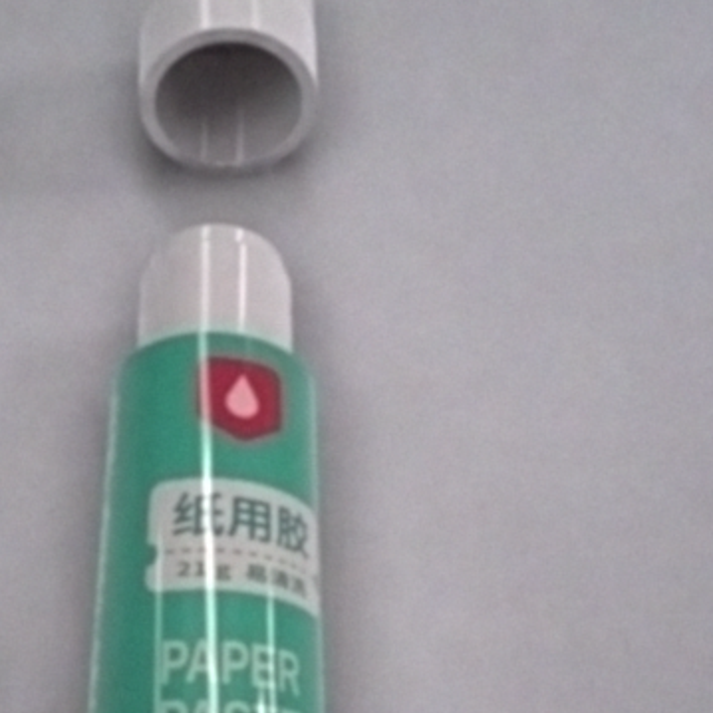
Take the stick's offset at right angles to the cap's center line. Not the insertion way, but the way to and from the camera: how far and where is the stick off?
2.4 mm too far from the camera

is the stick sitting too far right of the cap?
no

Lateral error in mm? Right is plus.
-1.9 mm
